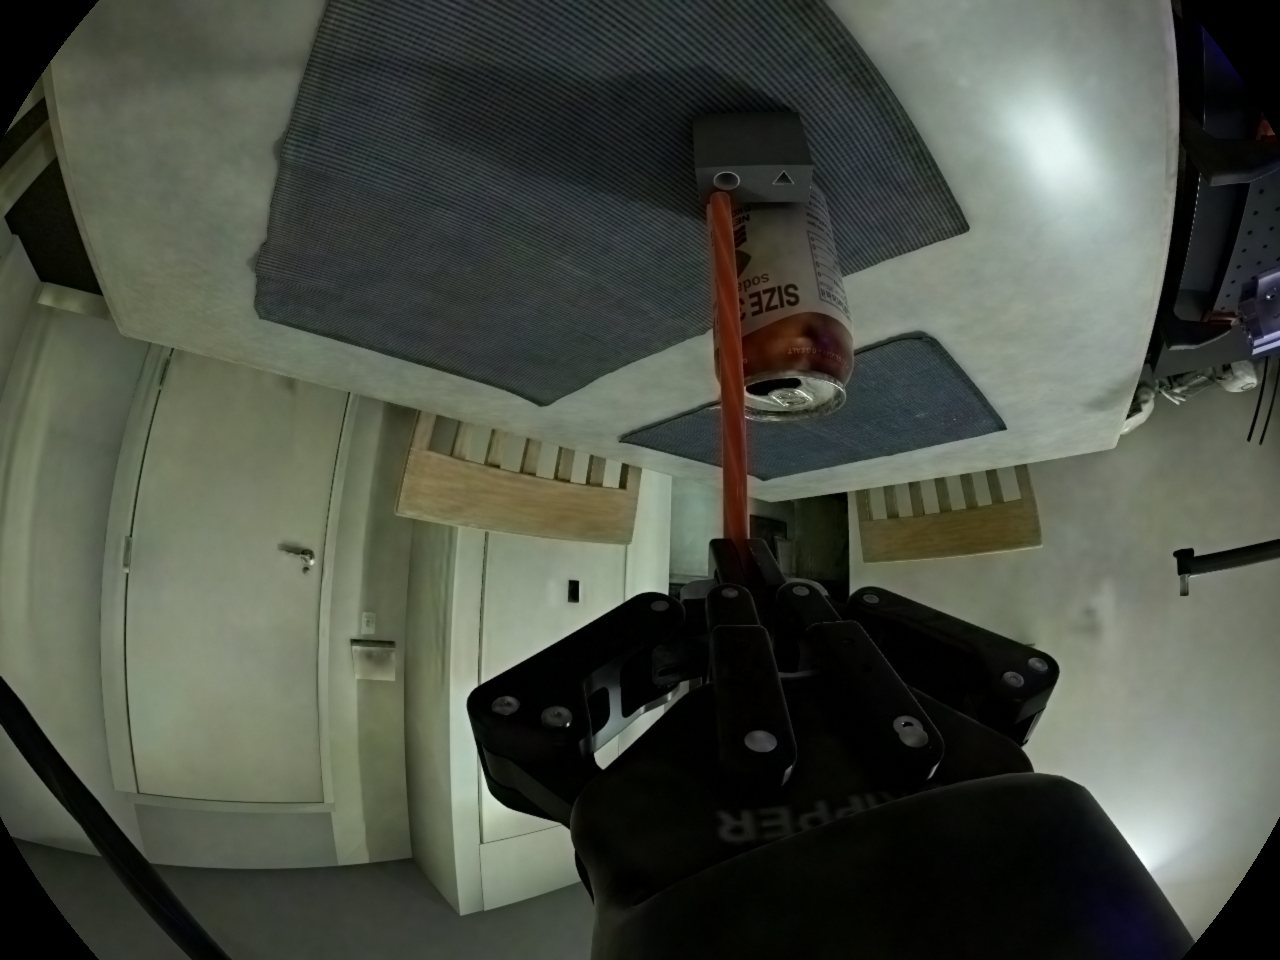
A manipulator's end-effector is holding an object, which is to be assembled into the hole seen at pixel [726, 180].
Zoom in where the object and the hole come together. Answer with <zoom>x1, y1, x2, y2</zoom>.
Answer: <zoom>690, 150, 790, 250</zoom>
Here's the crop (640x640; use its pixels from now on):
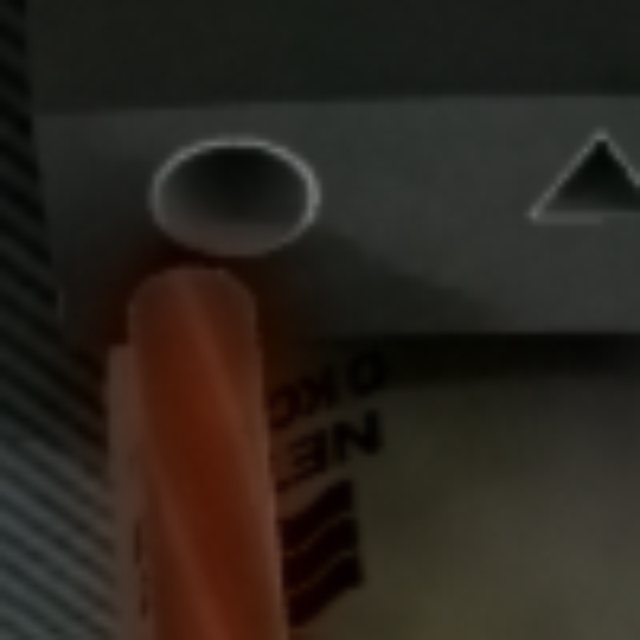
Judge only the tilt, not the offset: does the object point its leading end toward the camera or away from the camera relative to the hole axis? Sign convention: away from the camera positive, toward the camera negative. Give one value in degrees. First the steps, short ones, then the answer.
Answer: If it were straight, the object would be seen about 45° from end-on
It's seen about 49° from end-on
Its back end leans 49 - 45 = 4° away from the camera, so its leading end points toward the camera
Final answer: -4
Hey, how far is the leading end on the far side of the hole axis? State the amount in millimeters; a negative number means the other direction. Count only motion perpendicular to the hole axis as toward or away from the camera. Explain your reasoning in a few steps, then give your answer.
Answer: Leading end at (191, 304), hole at (234, 198)
Gap along the axis ≈ 2.0 mm
Pushed straight in, it lands at (189, 285)
Its miss has a component of 84.5 px away from the camera
Scale that way ≈ 10.2 px/mm
Offset = 84.5 / 10.2 = 8.3 mm
Final answer: +8.3
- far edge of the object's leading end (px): (194, 342)
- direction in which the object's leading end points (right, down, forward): [0.01, -0.99, 0.15]
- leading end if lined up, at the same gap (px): (236, 217)
